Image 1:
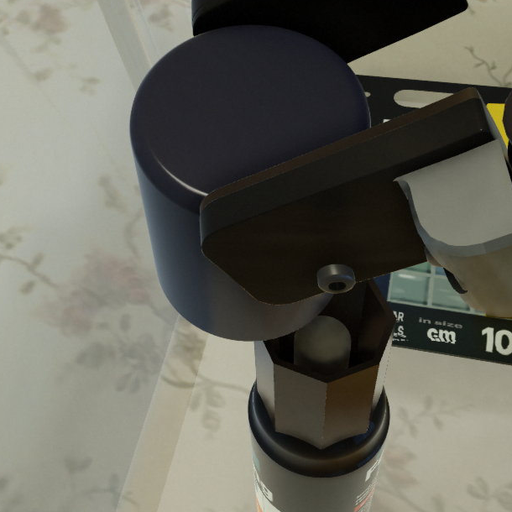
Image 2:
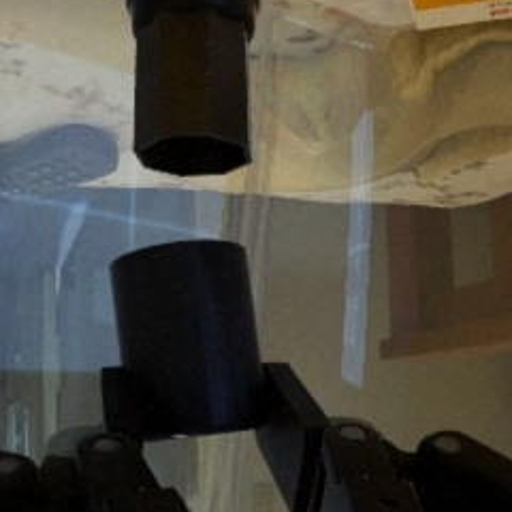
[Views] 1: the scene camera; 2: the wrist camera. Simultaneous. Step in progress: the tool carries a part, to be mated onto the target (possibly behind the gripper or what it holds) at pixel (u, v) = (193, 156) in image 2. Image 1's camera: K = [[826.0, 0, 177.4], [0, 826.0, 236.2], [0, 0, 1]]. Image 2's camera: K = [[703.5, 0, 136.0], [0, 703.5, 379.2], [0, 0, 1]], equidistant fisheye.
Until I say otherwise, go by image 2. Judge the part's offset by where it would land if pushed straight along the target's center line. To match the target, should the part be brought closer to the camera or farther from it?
Closer
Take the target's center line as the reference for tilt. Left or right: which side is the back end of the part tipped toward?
Right
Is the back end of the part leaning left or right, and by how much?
Right, 8°
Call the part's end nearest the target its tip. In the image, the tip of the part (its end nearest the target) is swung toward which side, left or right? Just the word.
left
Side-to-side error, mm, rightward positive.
-3.9 mm
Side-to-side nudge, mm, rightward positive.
3.9 mm
